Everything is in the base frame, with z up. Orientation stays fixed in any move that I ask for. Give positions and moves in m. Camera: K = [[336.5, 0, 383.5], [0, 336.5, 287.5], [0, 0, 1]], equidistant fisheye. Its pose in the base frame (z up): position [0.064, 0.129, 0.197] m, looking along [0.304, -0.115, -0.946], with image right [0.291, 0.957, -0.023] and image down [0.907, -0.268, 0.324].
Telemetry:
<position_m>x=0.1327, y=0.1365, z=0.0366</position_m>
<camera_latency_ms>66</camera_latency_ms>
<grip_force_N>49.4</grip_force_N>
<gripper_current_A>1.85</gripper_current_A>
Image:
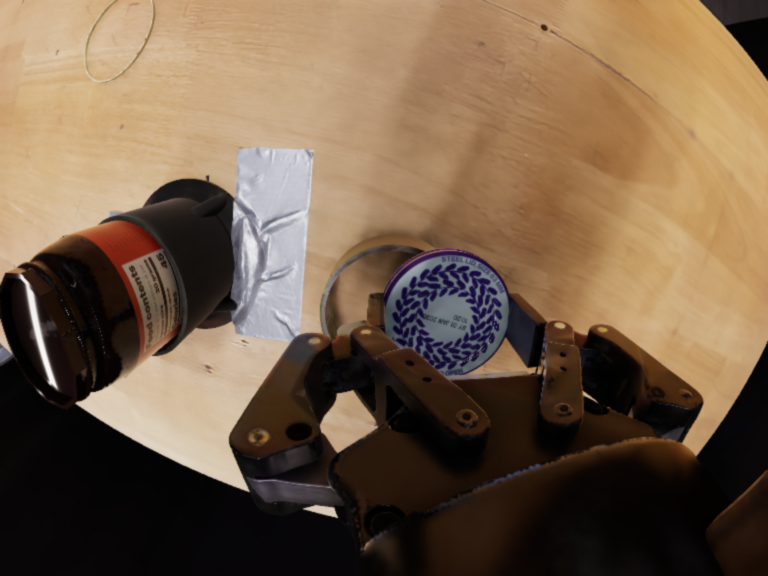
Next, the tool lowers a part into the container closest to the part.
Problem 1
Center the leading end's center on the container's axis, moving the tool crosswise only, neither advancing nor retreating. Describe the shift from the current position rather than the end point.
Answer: x=0.0027, y=-0.0284, z=0.0000
